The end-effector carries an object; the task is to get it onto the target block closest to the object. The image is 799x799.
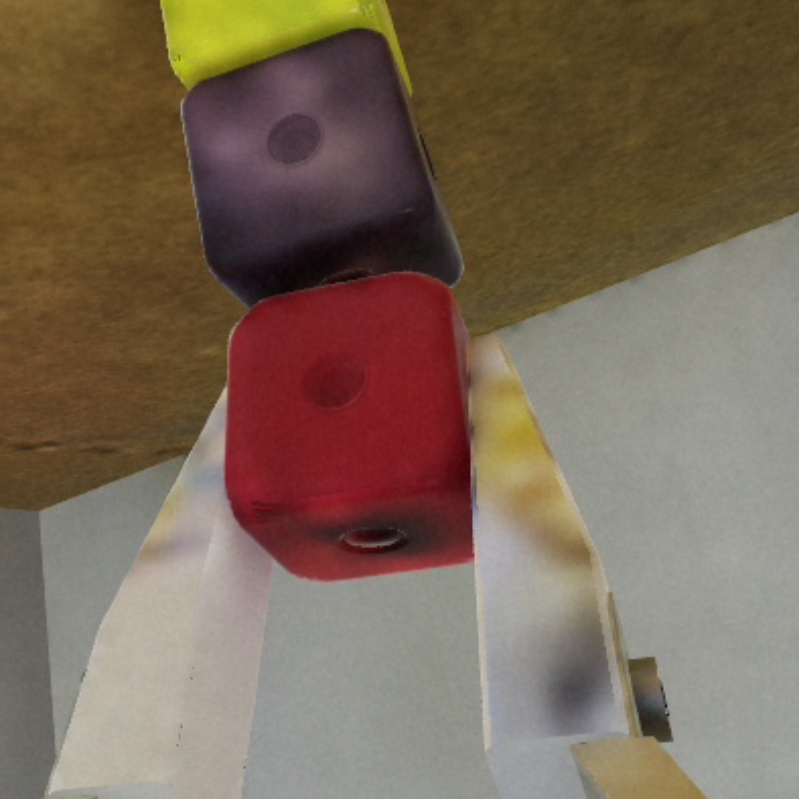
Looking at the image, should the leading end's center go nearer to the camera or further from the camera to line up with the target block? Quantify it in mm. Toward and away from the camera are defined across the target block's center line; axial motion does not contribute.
nearer, 1.9 mm

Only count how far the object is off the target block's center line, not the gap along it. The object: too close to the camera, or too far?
Too far

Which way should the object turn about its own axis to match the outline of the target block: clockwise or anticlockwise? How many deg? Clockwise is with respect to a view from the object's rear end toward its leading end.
anticlockwise, 0.6 degrees

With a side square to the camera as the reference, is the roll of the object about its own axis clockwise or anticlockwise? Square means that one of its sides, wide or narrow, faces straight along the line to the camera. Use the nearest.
anticlockwise

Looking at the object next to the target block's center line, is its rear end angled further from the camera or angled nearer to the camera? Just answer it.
nearer

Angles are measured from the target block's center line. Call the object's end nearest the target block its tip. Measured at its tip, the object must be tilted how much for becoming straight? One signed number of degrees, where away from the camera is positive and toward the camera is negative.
-11.0°

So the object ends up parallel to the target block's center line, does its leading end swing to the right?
no

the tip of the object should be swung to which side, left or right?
left

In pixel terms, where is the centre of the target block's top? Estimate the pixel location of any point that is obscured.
(350, 284)

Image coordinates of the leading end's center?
(361, 332)

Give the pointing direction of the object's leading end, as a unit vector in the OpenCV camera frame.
[-0.04, -0.78, 0.63]

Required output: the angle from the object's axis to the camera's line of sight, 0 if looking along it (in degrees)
59.0 degrees

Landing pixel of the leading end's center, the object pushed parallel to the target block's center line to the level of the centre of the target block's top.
(350, 289)

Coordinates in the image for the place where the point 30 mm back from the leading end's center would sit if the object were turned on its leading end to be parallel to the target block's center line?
(410, 524)
